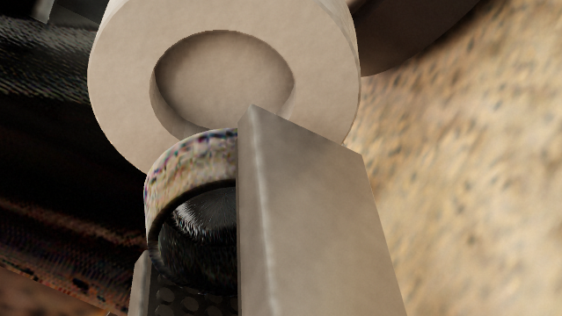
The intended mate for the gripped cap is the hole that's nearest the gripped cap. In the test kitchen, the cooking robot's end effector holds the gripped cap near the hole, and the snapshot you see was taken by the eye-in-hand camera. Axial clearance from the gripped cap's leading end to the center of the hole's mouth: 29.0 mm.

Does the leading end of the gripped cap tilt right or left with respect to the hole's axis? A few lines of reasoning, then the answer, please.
Leading end at [223, 185]
10 mm back along its center line: [230, 225]
If it were straight, that would be at [220, 221]
The difference has a component of 10.7 px right
At about 5.8 px/mm, that's 10.7 / 5.8 = 1.8 mm
Its rear end leans asin(1.8 / 10) = 10° that way, so its leading end points left
Answer: left

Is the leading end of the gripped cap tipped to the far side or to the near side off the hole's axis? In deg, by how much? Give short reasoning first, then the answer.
If it were straight, the gripped cap would be seen about 40° from end-on
It's seen about 45° from end-on
Its rear end leans 45 - 40 = 5° to the far side, so its leading end points to the near side
Answer: 5 degrees to the near side
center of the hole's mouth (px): [221, 94]
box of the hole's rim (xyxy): [148, 29, 296, 152]
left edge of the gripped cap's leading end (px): [142, 186]
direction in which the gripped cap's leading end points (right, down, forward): [-0.08, -0.69, 0.72]
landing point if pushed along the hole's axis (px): [232, 97]
